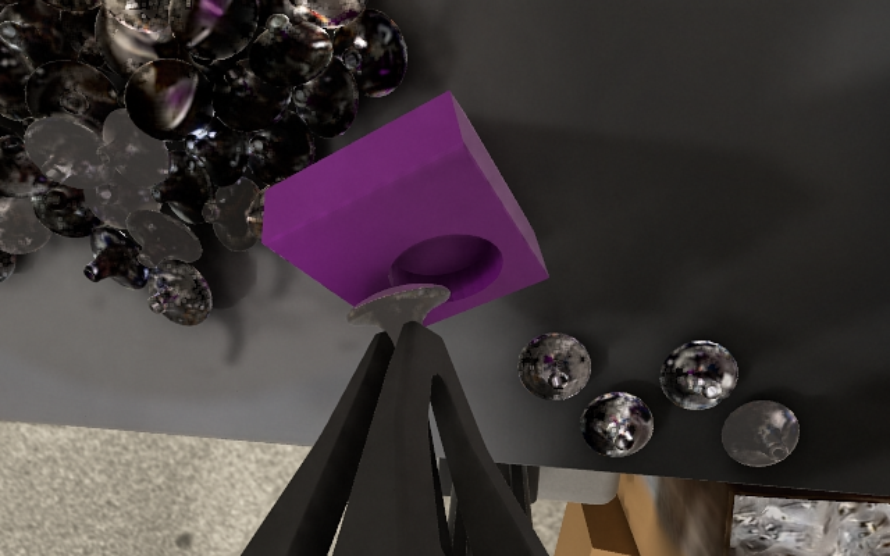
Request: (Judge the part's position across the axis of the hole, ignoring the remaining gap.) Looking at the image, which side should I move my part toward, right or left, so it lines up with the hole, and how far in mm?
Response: Right, 15.6 mm
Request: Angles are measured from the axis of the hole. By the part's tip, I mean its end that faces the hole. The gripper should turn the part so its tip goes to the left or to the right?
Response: So the tip goes to the right.
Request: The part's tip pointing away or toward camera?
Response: toward
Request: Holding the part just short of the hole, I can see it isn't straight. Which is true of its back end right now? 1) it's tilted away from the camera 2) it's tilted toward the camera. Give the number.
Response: 1
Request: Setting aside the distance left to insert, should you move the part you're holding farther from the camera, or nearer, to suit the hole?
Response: Farther
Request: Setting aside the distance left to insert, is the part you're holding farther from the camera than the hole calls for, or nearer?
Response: Nearer
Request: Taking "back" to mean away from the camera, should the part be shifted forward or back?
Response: back
